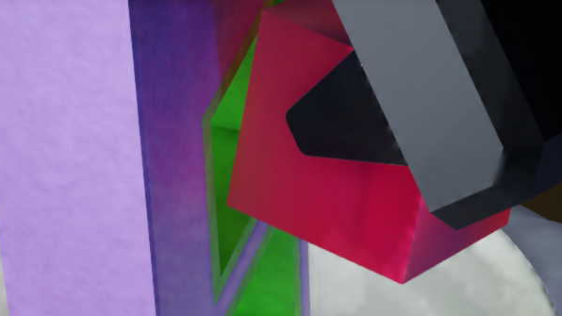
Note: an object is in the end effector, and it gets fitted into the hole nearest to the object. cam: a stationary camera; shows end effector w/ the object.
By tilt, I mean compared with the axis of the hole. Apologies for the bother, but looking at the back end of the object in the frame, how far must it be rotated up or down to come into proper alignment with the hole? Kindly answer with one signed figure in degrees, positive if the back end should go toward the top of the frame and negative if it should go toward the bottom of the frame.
+10°
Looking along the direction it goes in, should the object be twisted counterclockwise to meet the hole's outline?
Yes.
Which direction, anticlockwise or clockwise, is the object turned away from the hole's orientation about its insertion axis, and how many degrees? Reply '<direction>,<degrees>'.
clockwise,22
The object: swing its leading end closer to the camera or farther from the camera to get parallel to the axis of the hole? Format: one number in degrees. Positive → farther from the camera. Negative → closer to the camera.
-12
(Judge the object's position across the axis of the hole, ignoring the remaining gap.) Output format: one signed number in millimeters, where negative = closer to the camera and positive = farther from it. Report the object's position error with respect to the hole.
-6
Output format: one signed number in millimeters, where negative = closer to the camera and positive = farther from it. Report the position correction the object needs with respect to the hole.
6
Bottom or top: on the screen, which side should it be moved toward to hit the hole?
bottom
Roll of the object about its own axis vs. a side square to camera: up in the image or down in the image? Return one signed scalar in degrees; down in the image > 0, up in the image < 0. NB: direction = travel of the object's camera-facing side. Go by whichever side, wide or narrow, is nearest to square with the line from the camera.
26
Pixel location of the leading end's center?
[300, 83]
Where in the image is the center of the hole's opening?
[251, 132]
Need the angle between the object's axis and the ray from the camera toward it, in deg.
63
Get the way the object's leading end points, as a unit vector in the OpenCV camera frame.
[-0.82, -0.37, 0.43]
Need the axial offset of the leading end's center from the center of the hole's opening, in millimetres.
11
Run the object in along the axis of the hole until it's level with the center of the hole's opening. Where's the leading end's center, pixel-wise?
[257, 74]
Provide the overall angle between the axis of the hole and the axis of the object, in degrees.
16
